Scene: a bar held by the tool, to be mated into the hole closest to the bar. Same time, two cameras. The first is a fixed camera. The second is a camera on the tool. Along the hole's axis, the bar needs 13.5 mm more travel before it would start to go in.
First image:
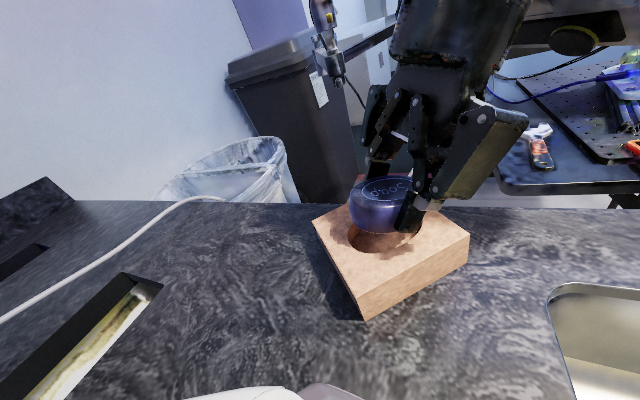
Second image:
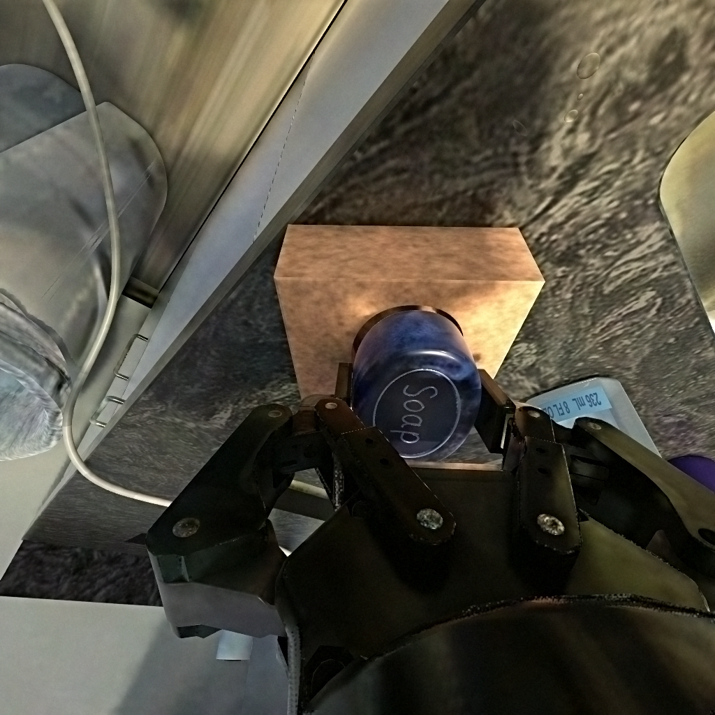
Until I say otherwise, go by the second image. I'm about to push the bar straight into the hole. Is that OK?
No. Swing the bar's rear end 3.3° left and 13.8° farther from the camera, pivoting on its leading end. Move the bar 5 mm farther from the camera. Then slide it straight in.
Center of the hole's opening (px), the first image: [383, 226]
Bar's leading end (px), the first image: [386, 214]
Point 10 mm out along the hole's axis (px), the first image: [382, 219]
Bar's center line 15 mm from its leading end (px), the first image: [388, 201]
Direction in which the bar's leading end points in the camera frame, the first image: [0.06, 0.84, 0.55]
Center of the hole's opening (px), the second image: [405, 359]
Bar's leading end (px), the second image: [408, 374]
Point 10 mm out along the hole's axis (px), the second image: [406, 375]
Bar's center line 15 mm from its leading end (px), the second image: [411, 395]
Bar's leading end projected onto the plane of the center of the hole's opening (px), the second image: [406, 353]
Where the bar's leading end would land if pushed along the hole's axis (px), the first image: [388, 224]
